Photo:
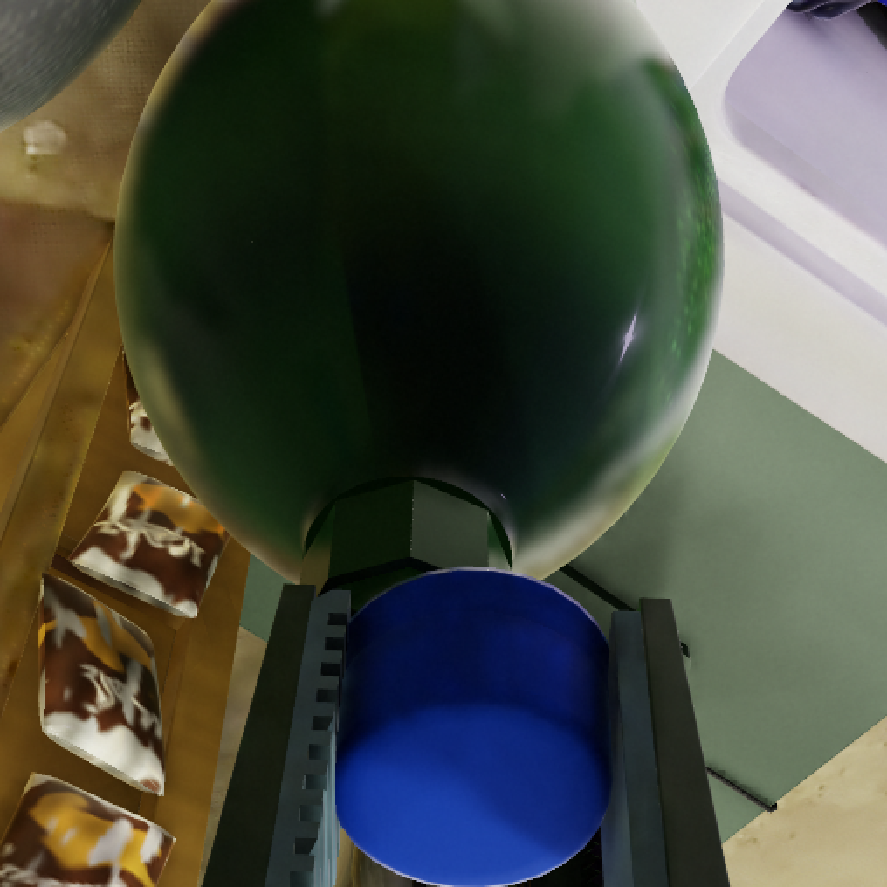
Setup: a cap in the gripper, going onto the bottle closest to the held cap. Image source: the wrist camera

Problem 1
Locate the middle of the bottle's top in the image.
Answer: (403, 645)
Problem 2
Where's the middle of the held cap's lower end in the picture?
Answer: (473, 677)
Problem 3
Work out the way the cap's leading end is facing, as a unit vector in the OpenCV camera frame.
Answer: [-0.01, -0.56, 0.83]
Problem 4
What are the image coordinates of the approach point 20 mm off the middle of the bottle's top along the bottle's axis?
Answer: (397, 770)
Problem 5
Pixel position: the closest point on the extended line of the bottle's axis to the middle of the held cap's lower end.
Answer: (402, 679)
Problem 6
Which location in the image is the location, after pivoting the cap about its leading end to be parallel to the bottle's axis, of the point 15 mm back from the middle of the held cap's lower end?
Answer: (473, 773)
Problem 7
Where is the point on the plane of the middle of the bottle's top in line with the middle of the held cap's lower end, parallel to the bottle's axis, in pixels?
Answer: (473, 642)
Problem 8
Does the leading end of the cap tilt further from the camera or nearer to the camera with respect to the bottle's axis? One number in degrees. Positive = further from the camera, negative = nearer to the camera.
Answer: -1
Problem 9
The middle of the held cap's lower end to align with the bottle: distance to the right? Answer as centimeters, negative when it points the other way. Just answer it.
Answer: -0.79
